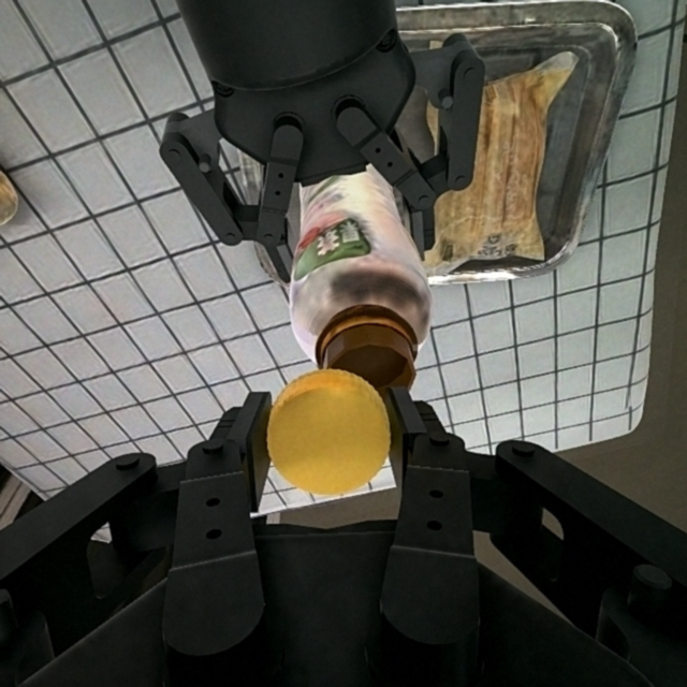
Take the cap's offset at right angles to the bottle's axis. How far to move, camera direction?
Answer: 1.4 mm toward the camera.

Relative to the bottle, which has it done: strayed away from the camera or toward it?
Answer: away

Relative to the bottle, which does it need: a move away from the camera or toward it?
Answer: toward

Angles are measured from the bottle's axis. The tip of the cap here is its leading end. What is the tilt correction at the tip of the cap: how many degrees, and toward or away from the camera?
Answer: 22° toward the camera

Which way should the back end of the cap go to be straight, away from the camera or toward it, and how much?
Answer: Away from the camera, 22 degrees.

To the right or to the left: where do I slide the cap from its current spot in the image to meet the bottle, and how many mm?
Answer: To the right, 15.7 mm

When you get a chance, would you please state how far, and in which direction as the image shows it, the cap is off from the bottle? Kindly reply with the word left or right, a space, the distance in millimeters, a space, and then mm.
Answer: left 15.7 mm
